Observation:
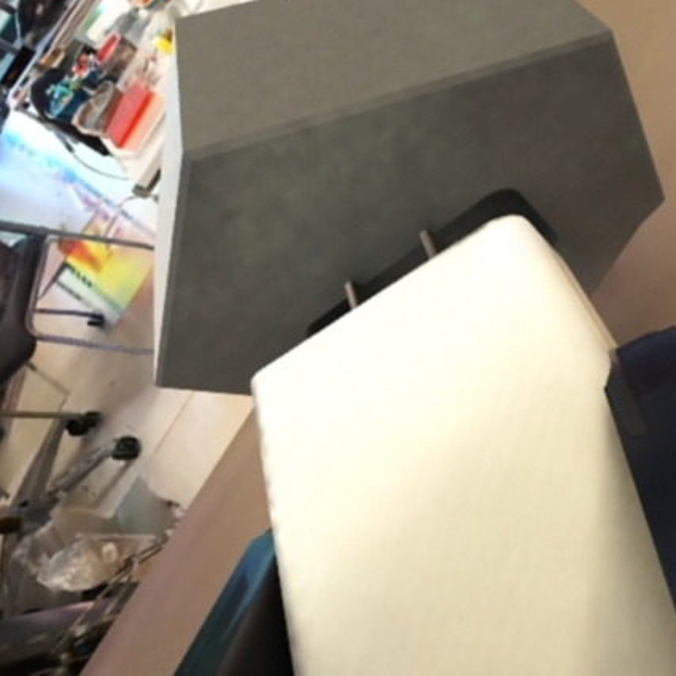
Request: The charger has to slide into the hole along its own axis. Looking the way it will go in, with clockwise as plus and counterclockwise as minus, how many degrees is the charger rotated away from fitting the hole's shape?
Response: +2°
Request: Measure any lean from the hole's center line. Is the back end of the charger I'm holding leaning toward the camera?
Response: No.
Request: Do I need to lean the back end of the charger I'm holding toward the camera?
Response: Yes.
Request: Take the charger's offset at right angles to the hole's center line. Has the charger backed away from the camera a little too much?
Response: No
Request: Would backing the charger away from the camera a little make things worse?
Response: No
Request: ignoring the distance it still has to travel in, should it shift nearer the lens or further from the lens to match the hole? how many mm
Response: further from the lens, 11.6 mm
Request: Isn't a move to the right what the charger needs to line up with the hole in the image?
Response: Yes
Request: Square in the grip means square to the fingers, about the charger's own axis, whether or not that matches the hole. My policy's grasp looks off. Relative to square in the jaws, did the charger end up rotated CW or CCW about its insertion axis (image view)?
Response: CW
